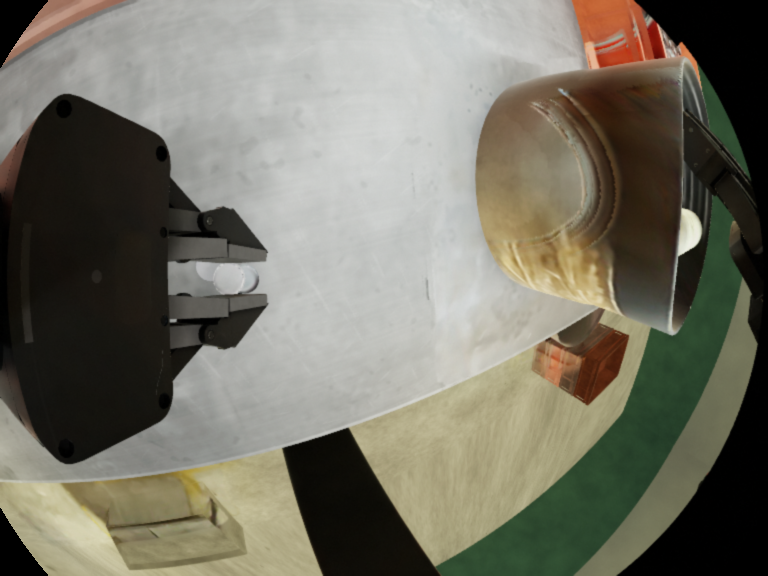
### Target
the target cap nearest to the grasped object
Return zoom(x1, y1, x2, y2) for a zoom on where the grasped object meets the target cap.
zoom(180, 220, 280, 320)
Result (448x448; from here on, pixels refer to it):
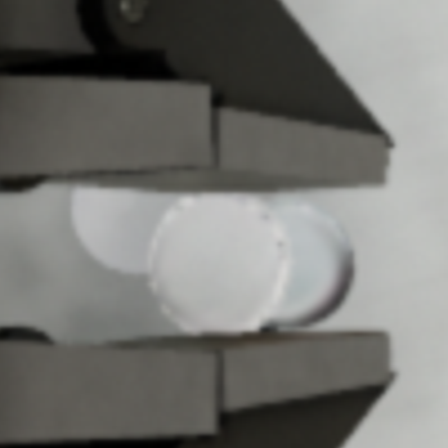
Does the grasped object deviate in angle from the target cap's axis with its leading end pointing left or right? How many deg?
Can't tell exactly from this view: somewhere between 11° left and 21° right. A closer look or another angle would help.
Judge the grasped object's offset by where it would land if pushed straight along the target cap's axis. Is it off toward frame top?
Yes
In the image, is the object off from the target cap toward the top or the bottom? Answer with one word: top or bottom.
top
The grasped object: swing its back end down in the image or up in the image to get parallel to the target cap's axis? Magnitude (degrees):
Hard to tell from this view: somewhere between 12° up and 20° down. A closer look or another angle would help.
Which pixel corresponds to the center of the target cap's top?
(289, 267)
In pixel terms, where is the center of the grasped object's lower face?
(222, 263)
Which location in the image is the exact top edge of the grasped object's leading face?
(216, 188)
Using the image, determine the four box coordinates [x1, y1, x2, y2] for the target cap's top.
[224, 201, 354, 332]
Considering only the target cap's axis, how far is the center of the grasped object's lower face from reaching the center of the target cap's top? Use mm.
Hard to tell when looking along the axis: probably 9 to 30 mm. A side view would settle it.
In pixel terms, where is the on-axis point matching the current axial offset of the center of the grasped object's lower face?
(287, 302)
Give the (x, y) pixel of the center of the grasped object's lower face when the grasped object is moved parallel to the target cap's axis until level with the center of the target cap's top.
(229, 231)
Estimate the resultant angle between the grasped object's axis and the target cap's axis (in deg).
15°
